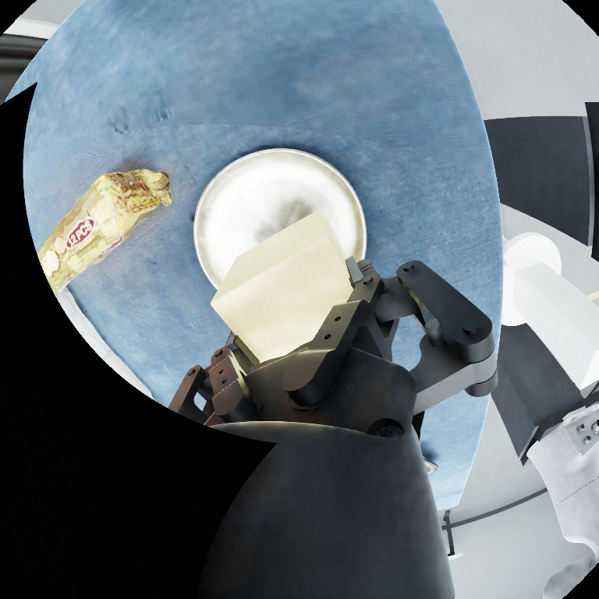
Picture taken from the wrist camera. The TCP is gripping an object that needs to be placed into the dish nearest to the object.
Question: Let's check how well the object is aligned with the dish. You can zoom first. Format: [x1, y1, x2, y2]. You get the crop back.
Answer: [80, 120, 440, 480]
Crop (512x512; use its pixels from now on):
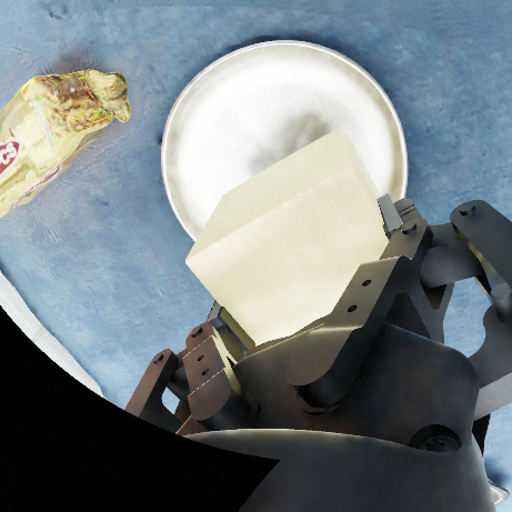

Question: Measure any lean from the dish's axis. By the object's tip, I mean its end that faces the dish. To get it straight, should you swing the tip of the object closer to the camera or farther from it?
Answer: closer

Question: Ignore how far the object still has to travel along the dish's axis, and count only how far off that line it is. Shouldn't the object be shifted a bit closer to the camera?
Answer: Yes

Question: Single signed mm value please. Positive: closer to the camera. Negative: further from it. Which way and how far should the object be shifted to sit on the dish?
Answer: 14.3

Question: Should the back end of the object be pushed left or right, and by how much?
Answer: Left, 4°

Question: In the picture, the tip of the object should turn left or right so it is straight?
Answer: right

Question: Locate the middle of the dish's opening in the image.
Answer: (280, 173)

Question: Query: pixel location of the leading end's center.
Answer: (315, 216)

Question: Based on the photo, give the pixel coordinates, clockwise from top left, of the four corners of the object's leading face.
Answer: (221, 195), (343, 125), (403, 237), (291, 292)

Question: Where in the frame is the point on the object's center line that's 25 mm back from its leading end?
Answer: (315, 237)

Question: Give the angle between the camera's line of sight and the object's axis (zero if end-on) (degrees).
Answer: 24 degrees

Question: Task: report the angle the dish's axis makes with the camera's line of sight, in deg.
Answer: 21 degrees

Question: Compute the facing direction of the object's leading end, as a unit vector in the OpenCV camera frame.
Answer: [0.01, -0.49, 0.87]

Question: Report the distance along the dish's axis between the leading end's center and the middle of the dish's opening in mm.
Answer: 5.9 mm

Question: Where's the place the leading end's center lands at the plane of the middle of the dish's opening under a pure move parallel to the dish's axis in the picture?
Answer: (315, 211)
